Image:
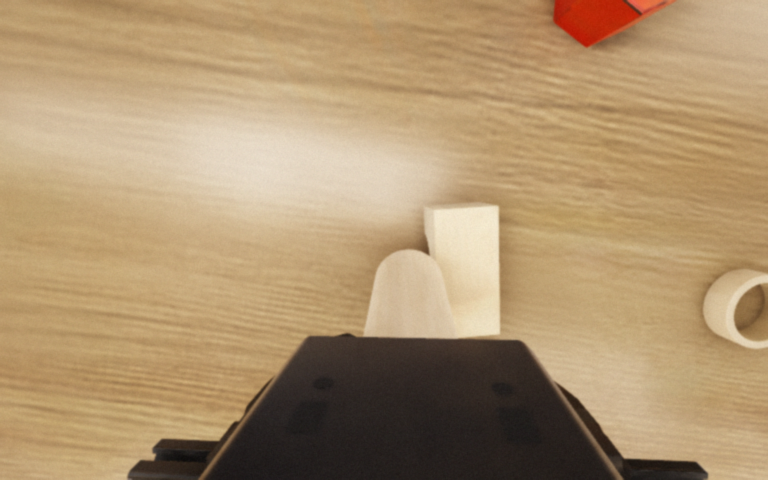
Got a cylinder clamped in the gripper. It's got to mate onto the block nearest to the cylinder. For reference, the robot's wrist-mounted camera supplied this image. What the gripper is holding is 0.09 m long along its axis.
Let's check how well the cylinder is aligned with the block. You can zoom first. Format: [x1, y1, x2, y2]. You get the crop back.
[190, 90, 550, 450]
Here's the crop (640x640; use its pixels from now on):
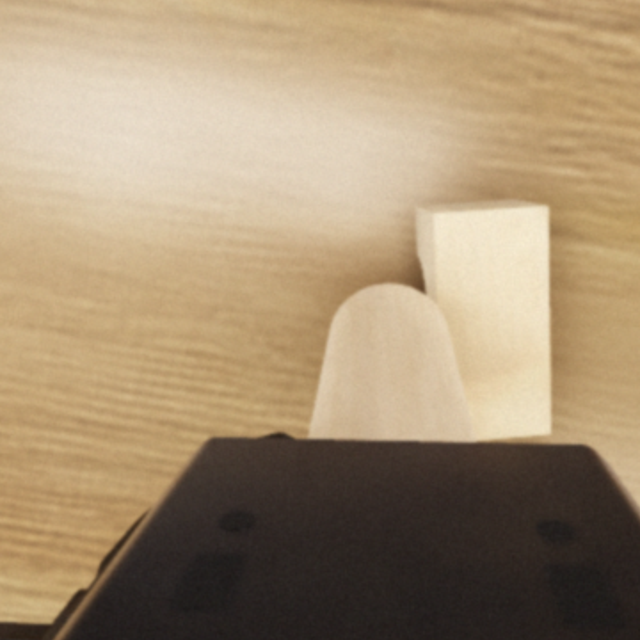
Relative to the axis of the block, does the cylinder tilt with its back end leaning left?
Yes
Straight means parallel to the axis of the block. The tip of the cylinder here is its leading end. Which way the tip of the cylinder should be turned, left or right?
It should be turned to the left.
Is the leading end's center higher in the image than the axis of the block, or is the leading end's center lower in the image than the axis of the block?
Lower
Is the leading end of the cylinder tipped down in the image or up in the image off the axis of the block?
Up
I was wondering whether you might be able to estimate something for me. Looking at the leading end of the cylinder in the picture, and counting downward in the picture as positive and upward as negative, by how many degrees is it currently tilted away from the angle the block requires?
-7.1°
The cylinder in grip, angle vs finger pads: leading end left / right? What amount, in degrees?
1.7° left
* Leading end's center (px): (388, 339)
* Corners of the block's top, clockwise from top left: (432, 212), (549, 205), (552, 435), (442, 444)
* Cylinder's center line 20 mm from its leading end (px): (389, 372)
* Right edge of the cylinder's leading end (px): (448, 340)
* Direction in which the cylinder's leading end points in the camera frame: [0.05, -0.28, 0.96]
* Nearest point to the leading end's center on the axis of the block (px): (500, 332)
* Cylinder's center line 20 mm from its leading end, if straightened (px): (399, 362)
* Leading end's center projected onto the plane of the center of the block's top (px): (386, 333)
